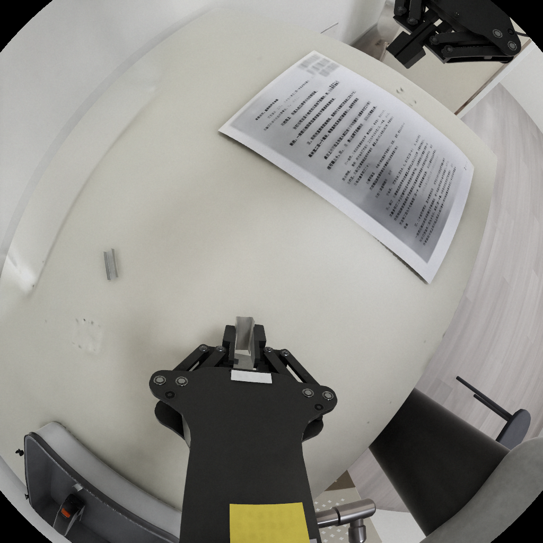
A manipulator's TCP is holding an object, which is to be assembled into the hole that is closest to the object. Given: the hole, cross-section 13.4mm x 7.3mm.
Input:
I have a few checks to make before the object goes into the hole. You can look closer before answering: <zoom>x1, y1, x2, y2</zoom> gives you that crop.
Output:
<zoom>200, 290, 300, 390</zoom>
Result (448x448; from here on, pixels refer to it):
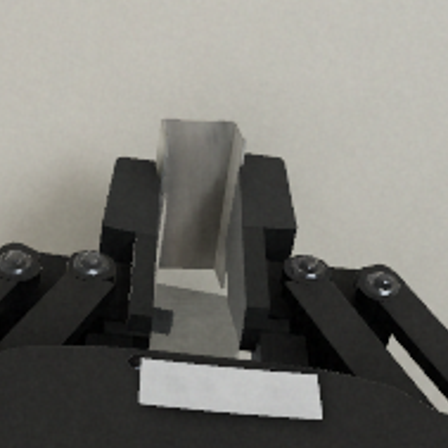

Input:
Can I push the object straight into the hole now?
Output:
No. Roll the object 19° clockwise, as seen from its rear end. Shift the object 7 mm left and 1 mm farther from the camera. Then push it straight in.

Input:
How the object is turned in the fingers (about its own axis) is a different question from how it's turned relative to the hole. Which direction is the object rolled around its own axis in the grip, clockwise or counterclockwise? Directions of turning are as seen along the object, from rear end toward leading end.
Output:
Counterclockwise
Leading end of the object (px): [183, 278]
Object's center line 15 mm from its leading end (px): [193, 200]
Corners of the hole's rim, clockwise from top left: [99, 296], [175, 311], [169, 335], [90, 319]
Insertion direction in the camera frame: [-0.16, 0.96, 0.22]
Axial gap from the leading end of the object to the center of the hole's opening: 10 mm
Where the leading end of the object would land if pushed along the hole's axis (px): [177, 325]
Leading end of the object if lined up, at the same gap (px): [138, 268]
